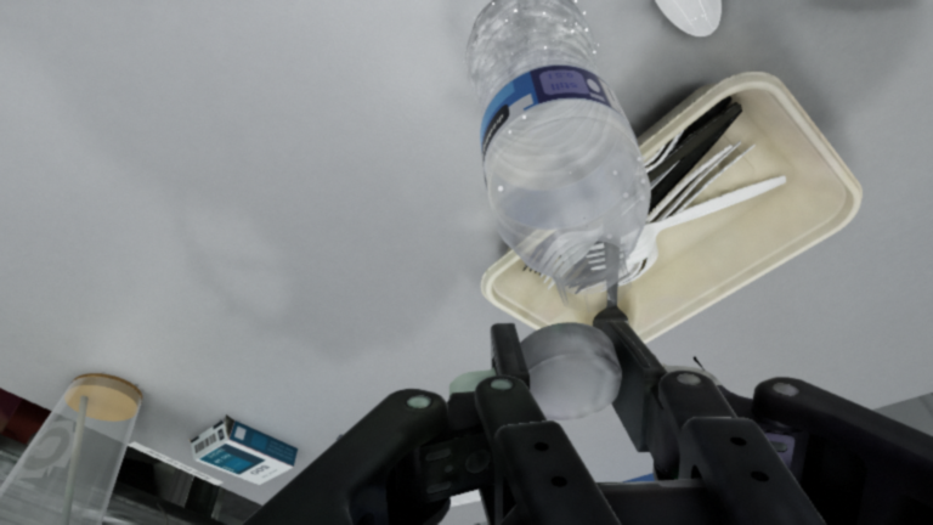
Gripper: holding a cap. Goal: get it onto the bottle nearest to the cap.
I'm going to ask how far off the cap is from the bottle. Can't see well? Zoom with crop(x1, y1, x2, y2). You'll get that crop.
crop(460, 150, 730, 420)
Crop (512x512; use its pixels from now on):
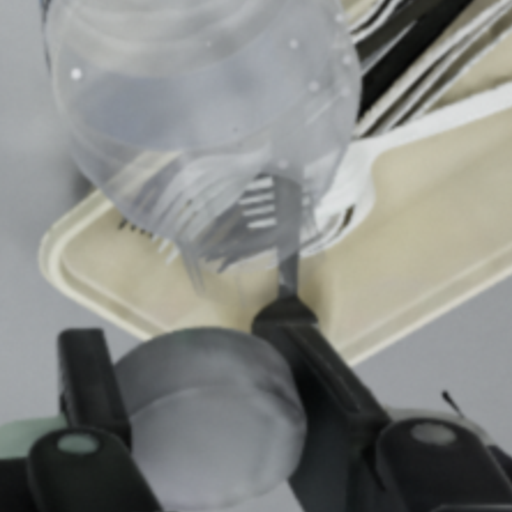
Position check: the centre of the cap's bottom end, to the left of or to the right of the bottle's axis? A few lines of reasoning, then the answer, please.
Leading end at [193, 391], bottle at [255, 262]
Gap along the axis ≈ 25.0 mm
Pushed straight on, it lands at [169, 272]
Its miss has a component of 85.6 px to the left
Scale that way ≈ 5.97 px/mm
Offset = 85.6 / 5.97 = 14.3 mm
=> Left
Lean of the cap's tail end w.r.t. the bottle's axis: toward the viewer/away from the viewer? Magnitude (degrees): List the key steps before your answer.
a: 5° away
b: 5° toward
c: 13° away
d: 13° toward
If it were straight, the cap would be seen about 55° from end-on
It's seen about 50° from end-on
Its tail end leans 55 - 50 = 5° toward the viewer, so its leading end points away from the viewer
=> b
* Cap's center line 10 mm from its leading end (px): [205, 443]
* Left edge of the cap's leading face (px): [100, 412]
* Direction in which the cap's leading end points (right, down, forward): [-0.04, -0.63, 0.78]
